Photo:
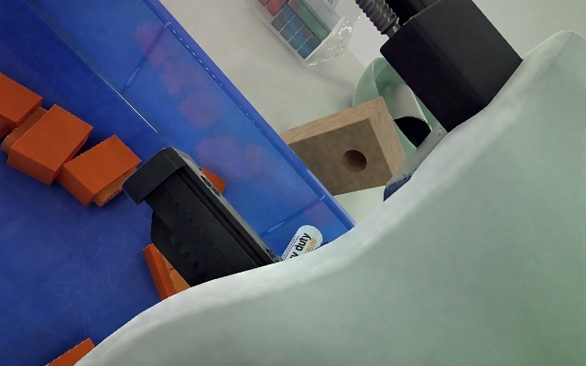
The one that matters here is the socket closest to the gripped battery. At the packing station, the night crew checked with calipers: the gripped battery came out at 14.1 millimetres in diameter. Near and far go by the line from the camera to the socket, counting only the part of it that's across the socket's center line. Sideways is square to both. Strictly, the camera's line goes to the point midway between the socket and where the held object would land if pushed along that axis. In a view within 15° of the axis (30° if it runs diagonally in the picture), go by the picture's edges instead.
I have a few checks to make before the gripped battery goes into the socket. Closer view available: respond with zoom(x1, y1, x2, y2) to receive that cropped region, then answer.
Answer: zoom(250, 110, 430, 290)
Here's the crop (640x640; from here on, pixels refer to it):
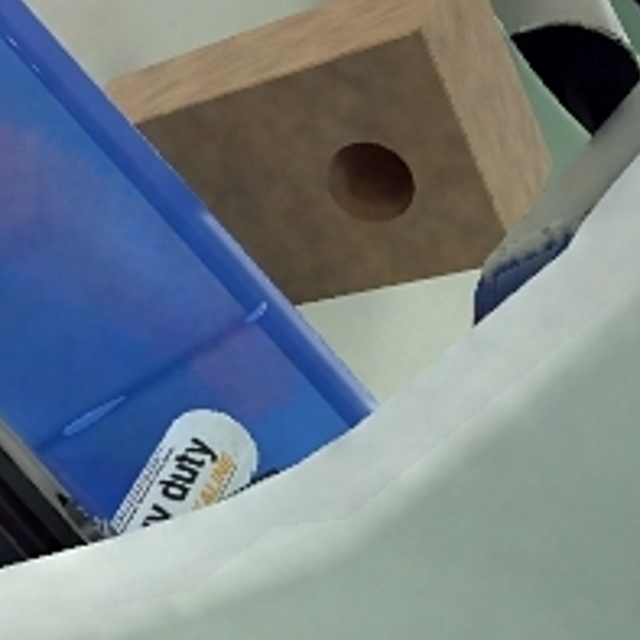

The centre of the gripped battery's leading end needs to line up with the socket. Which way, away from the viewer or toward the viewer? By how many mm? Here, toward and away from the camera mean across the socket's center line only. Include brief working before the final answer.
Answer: Leading end at (214, 446), socket at (369, 183)
Gap along the axis ≈ 70.2 mm
Pushed straight in, it lands at (349, 214)
Its miss has a component of 36.8 px away from the viewer
Scale that way ≈ 4.43 px/mm
Offset = 36.8 / 4.43 = 8.3 mm
So: 8.3 mm toward

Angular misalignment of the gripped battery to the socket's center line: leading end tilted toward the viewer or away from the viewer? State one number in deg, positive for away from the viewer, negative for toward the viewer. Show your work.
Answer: If it were straight, the gripped battery would be seen about 47° from end-on
It's seen about 42° from end-on
Its tail end leans 47 - 42 = 5° toward the viewer, so its leading end points away from the viewer
So: 5
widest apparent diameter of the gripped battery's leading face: 95 px
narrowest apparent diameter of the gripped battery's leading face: 70 px
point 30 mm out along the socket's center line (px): (320, 267)
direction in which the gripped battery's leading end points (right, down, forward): [0.37, -0.47, 0.80]
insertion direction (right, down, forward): [0.41, -0.52, 0.75]
